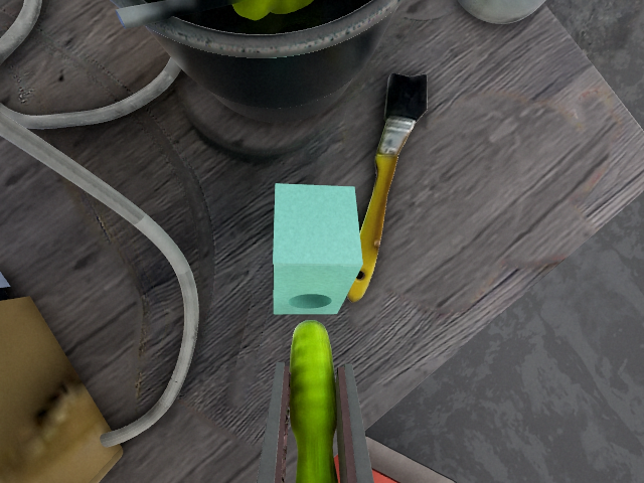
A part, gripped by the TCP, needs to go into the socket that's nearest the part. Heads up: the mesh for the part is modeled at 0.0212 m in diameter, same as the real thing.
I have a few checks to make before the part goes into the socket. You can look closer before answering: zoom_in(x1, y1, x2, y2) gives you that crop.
zoom_in(180, 203, 460, 483)
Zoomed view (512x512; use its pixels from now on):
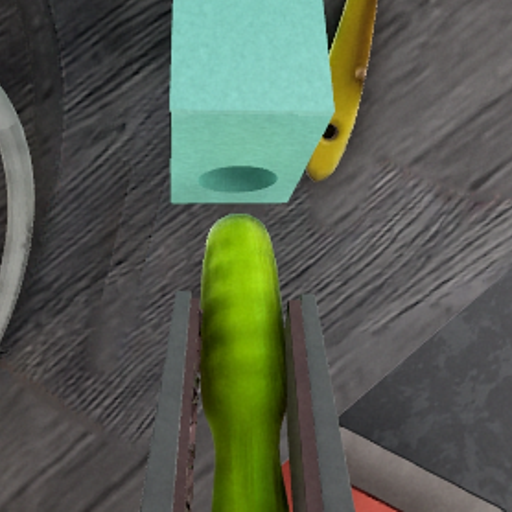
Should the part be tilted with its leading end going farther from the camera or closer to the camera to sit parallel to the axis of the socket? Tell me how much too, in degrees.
closer, 15°
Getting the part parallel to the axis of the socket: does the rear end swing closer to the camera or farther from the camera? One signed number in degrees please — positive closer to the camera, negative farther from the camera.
-15
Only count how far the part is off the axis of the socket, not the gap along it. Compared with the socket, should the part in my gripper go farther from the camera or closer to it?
It should go closer to the camera.
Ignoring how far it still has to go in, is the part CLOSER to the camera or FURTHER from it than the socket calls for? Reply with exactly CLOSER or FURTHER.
FURTHER
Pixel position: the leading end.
[237, 221]
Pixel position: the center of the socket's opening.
[237, 180]
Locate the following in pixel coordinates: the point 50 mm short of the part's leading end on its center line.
[245, 416]
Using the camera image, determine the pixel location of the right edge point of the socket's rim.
[277, 178]
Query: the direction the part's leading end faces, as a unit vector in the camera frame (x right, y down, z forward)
[-0.06, -0.72, 0.69]
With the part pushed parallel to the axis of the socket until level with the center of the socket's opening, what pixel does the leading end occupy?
[236, 183]
